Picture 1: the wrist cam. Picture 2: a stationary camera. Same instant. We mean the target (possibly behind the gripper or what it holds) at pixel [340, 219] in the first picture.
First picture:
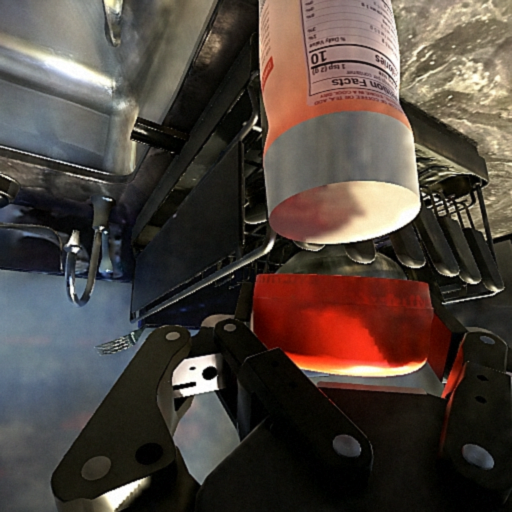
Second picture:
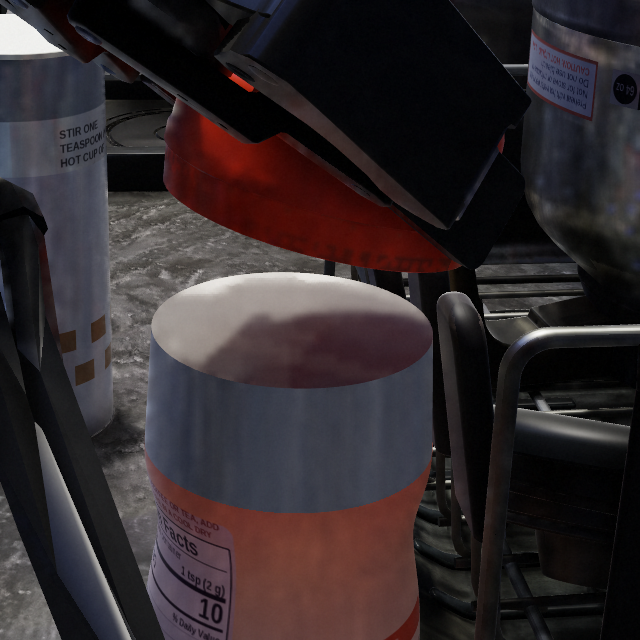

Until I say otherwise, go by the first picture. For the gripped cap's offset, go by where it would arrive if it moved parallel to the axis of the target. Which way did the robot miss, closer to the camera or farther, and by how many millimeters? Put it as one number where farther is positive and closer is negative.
+3 mm
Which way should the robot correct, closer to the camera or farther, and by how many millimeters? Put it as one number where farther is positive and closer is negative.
-3 mm
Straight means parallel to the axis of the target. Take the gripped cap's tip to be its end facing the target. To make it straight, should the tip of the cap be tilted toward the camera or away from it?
The tip should be tilted 11° away from the camera.
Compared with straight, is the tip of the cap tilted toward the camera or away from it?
The tip is tilted 11° toward the camera.
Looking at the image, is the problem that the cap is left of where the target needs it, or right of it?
It's left of it.
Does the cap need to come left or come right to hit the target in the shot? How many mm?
Right, 4 mm
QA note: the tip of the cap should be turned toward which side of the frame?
Left
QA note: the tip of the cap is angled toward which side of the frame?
Right
